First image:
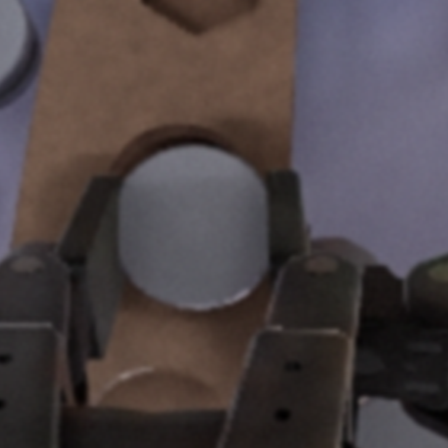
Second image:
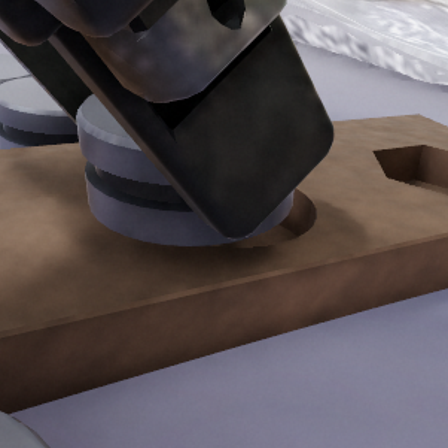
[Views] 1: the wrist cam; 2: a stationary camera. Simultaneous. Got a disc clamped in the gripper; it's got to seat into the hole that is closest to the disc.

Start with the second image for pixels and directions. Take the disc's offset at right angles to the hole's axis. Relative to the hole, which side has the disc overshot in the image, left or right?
Left

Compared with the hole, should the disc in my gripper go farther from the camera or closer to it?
It should go farther from the camera.

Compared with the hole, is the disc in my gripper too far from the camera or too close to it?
It's too close to the camera.

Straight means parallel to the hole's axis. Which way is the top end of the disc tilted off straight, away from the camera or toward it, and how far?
Toward the camera, 2 degrees

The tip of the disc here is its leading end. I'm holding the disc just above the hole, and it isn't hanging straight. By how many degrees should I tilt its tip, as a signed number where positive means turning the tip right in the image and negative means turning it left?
-4°
